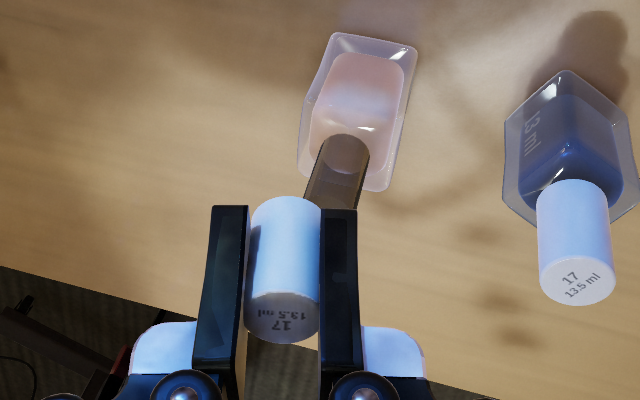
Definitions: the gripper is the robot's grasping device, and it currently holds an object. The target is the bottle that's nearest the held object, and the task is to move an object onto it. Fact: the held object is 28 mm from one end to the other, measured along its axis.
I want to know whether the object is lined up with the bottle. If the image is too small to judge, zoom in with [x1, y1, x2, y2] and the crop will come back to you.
[200, 110, 420, 330]
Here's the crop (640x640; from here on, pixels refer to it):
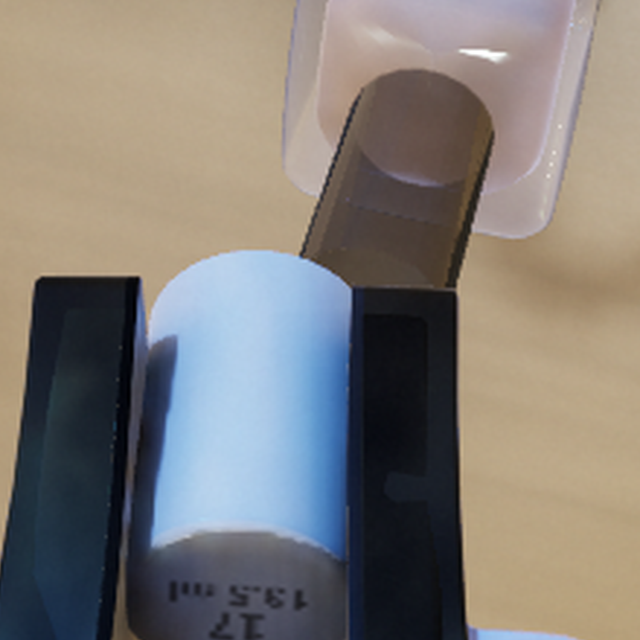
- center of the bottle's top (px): (366, 310)
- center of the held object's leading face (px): (260, 334)
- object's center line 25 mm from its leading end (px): (240, 579)
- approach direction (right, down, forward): [0.21, -0.63, 0.74]
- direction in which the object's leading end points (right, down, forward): [0.02, -0.65, 0.76]
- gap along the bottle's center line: 8.1 mm
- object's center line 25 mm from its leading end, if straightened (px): (173, 574)
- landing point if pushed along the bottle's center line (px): (284, 267)
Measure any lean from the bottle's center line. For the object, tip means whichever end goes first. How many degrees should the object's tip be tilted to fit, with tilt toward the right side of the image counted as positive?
10°
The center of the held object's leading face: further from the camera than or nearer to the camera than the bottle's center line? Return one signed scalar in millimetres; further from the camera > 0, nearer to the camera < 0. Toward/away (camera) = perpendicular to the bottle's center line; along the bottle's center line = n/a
-1.6
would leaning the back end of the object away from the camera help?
yes
